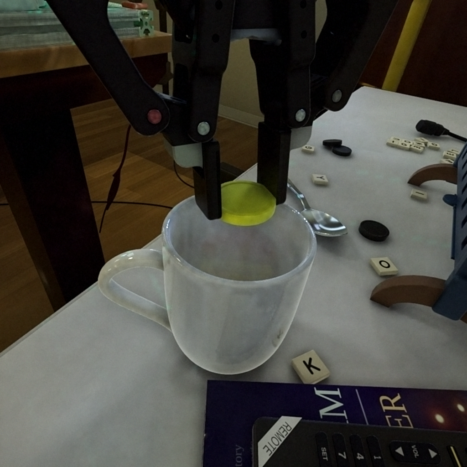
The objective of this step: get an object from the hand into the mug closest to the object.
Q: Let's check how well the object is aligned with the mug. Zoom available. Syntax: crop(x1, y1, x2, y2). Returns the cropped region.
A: crop(90, 120, 370, 400)
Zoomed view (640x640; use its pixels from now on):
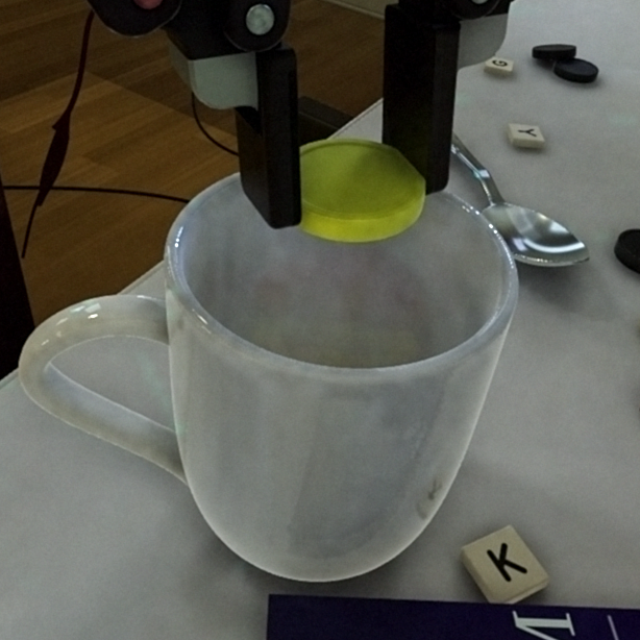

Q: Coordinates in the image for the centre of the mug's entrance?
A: [344, 247]

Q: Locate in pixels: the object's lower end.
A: [349, 197]

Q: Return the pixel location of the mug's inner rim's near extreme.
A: [328, 365]

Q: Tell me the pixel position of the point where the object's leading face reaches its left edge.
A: [276, 190]

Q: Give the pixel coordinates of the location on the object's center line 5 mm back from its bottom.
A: [350, 178]

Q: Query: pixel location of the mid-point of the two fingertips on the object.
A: [343, 193]

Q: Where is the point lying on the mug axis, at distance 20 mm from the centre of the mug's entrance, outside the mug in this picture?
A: [354, 174]

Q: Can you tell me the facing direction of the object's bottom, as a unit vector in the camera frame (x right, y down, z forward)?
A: [-0.04, 0.77, 0.64]

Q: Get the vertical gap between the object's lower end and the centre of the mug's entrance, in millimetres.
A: 13.7

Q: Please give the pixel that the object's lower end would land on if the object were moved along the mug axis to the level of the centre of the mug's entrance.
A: [342, 245]

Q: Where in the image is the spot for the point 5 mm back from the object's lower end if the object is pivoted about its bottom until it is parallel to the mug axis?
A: [352, 178]

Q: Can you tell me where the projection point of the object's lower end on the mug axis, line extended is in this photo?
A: [350, 199]

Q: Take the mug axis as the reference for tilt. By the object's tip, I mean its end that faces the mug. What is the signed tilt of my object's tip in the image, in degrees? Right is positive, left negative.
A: 3°

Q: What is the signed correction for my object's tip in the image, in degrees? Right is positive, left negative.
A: -3°

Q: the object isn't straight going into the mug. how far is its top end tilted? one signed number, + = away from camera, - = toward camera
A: -2°

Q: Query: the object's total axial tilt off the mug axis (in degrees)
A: 4
